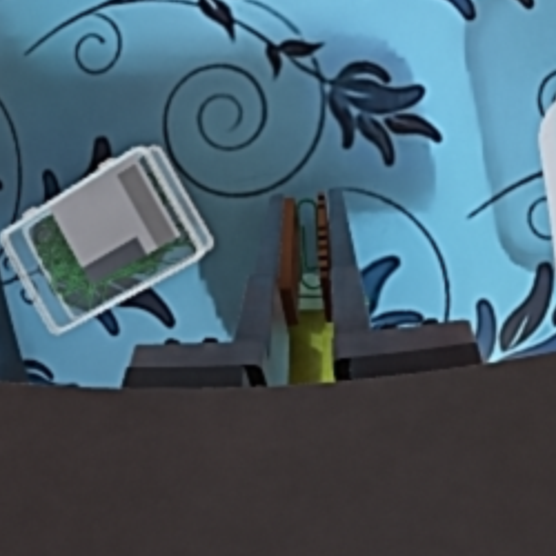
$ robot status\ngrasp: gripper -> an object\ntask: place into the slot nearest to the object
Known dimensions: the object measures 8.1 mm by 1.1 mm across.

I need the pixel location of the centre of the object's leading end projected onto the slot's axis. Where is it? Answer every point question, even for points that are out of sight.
(307, 291)
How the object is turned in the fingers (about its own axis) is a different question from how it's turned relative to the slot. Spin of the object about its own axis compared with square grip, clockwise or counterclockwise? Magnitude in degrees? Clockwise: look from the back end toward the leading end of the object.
Unclear from this view: somewhere between 34° clockwise and 6° counterclockwise. A closer look or another angle would help.
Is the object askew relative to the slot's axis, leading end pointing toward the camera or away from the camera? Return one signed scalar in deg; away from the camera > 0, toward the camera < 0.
8
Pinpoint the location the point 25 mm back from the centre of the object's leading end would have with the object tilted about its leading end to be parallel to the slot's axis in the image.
(314, 210)
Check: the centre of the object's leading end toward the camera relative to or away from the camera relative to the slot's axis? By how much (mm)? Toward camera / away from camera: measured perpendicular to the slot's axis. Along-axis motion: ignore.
Unclear from this view: somewhere between 5 mm toward and 6 mm away. I'd look again from closer, or from another side.
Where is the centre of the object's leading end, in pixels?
(313, 290)
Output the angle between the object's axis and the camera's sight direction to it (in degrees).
67°
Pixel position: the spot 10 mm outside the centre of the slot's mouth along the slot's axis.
(308, 264)
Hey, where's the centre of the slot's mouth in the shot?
(307, 296)
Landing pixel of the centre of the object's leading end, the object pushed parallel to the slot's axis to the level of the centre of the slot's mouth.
(313, 294)
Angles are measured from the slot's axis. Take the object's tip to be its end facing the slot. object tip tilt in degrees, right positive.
3
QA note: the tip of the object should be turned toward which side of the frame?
Left
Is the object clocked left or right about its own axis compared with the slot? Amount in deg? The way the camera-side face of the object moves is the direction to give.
Can't tell exactly from this view: probably between 20° left and 20° right. A closer look or another angle would help.
